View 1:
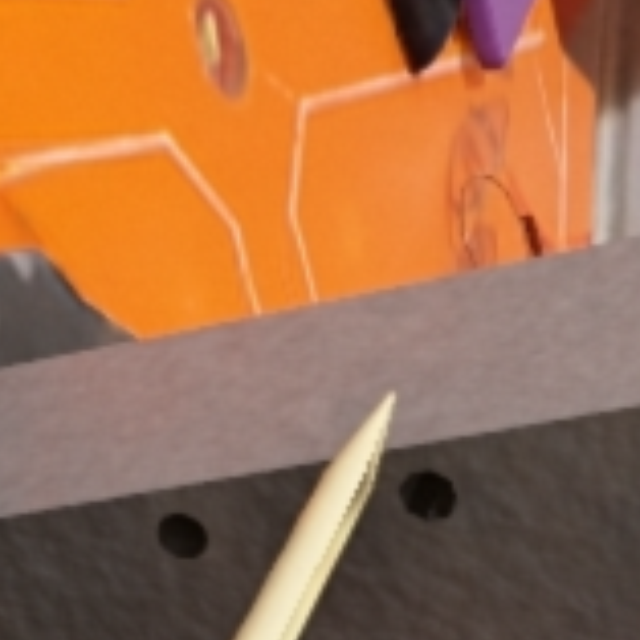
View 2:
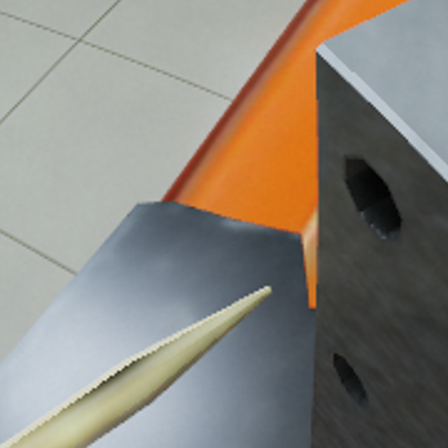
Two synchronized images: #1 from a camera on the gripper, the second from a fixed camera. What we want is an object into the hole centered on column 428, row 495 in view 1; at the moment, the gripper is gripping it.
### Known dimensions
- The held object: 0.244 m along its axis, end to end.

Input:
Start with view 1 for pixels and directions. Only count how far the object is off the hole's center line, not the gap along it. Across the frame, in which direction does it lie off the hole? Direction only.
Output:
left

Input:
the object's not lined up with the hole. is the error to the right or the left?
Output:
to the left

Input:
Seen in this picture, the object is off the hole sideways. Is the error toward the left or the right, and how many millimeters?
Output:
Toward the left, 7.5 mm

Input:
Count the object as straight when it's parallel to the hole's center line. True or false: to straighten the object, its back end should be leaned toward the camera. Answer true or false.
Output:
true

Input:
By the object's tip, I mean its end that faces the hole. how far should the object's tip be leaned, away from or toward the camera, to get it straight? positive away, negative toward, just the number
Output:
+5°

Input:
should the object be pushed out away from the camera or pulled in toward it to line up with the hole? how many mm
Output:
pushed out away from the camera, 9.9 mm

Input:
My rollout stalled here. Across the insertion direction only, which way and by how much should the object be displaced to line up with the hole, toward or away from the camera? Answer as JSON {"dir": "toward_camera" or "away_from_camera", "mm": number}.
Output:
{"dir": "away_from_camera", "mm": 9.9}
